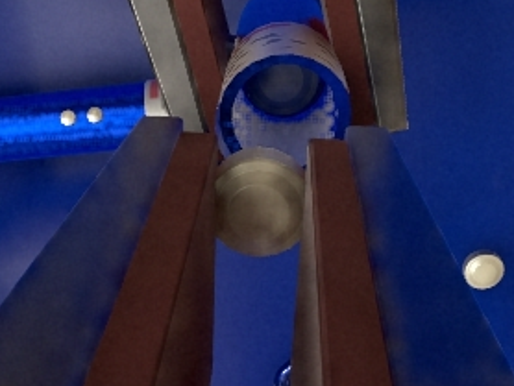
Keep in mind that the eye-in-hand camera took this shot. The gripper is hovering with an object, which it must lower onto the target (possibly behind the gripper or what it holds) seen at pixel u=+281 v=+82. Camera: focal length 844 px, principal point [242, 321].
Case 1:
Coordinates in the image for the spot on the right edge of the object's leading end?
[312, 196]
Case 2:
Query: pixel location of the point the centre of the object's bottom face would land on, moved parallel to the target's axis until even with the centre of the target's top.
[266, 98]
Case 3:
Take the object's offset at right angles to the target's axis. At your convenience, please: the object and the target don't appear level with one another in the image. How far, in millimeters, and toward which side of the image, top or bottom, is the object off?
Toward the bottom, 2.0 mm
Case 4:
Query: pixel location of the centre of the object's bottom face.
[260, 195]
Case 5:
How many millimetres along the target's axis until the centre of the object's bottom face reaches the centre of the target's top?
Can't tell exactly when looking along the axis: probably 29 to 41 mm. A look from the side would help.
